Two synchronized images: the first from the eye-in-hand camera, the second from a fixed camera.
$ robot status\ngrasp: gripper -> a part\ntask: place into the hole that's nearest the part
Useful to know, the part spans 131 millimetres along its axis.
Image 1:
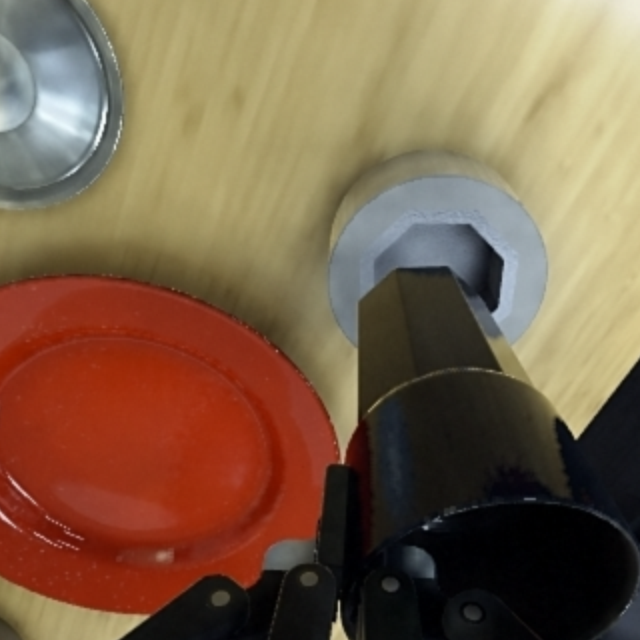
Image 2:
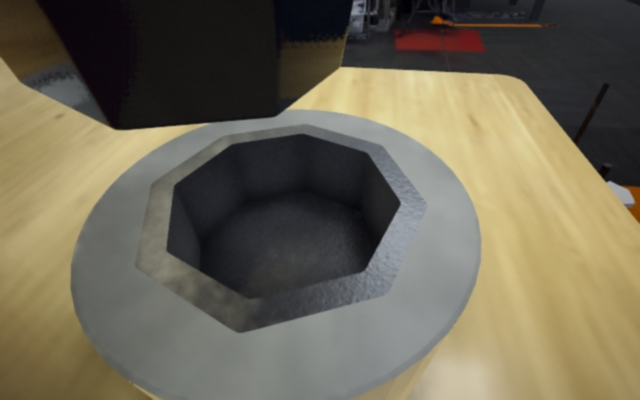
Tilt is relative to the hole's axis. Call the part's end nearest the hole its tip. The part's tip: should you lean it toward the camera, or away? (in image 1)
away
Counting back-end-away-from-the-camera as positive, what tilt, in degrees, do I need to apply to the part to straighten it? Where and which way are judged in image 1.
-6 degrees
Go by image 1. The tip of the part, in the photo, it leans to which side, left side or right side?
left
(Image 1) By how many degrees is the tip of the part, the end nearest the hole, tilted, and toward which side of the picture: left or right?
2° to the left
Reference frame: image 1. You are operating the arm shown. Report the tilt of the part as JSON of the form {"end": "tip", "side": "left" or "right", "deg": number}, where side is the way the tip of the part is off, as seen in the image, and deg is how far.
{"end": "tip", "side": "left", "deg": 2}
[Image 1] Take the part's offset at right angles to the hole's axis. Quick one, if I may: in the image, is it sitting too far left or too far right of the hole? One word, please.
left
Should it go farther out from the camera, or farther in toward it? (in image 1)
Farther out from the camera, 4.6 mm.
